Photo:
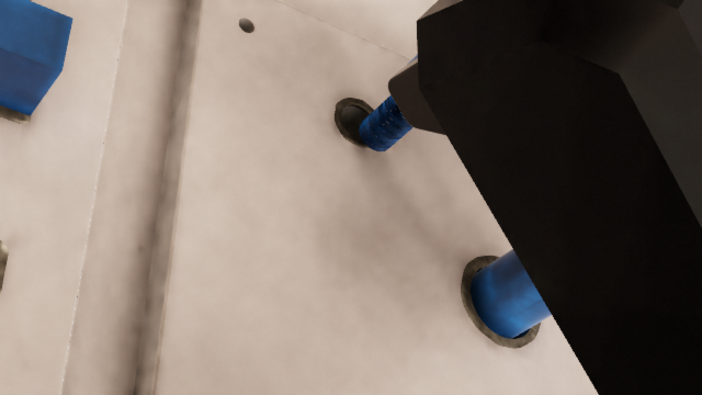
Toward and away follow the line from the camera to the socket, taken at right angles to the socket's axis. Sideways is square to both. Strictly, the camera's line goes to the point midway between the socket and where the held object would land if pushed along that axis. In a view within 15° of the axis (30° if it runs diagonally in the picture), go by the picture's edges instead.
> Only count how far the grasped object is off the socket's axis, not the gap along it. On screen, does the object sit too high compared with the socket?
No
